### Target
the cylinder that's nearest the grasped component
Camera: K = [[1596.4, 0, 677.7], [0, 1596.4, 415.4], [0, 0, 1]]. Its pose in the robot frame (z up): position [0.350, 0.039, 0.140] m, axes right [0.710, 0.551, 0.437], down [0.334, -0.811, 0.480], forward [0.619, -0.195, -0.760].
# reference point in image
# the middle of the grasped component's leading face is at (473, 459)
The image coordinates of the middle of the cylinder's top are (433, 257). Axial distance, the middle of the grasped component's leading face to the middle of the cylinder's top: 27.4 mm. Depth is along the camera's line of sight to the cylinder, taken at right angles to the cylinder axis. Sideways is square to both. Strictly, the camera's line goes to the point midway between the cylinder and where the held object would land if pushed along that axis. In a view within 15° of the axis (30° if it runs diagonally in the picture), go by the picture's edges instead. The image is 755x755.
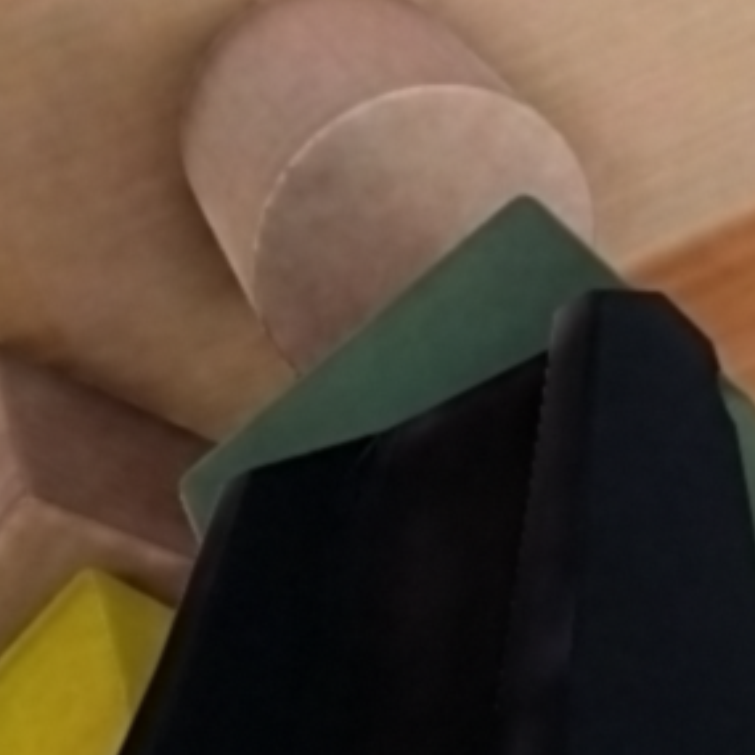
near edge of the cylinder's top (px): (335, 119)
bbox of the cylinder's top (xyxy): [252, 85, 597, 414]
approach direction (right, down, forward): [-0.44, -0.48, 0.76]
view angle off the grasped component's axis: 37 degrees
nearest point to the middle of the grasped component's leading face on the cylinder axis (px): (565, 424)
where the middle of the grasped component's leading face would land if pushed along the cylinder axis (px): (354, 284)
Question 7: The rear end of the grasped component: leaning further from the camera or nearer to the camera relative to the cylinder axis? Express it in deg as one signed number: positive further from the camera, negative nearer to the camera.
-1
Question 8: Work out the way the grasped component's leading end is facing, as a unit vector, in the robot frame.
[0.01, -0.01, -1.00]
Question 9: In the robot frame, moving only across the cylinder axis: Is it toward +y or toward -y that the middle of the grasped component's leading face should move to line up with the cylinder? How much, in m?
0.0047 m +y
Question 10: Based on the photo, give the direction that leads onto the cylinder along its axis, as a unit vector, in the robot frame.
[0.00, 0.00, -1.00]
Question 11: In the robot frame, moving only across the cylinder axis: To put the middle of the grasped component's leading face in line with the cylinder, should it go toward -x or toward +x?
+x
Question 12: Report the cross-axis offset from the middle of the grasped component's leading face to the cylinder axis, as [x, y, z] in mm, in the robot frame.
[4.6, 4.7, 0.0]
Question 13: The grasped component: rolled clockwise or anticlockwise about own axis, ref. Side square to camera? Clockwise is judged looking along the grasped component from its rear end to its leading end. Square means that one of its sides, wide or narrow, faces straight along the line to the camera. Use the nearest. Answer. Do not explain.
anticlockwise
